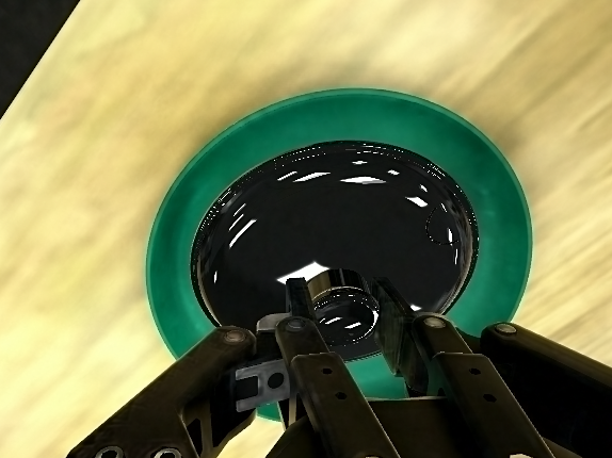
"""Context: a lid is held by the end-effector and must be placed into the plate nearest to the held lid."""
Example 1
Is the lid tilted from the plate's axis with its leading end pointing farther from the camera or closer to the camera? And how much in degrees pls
11 deg closer
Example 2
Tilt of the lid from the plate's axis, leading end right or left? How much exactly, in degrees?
4 deg right
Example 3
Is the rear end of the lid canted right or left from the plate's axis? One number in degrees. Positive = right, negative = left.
-4
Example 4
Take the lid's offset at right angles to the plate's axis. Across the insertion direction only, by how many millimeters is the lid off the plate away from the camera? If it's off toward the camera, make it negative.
-20.5 mm
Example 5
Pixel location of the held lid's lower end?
(332, 274)
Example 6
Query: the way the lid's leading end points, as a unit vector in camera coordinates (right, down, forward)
[-0.03, -0.62, 0.78]
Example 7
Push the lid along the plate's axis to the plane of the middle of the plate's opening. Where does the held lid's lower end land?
(326, 257)
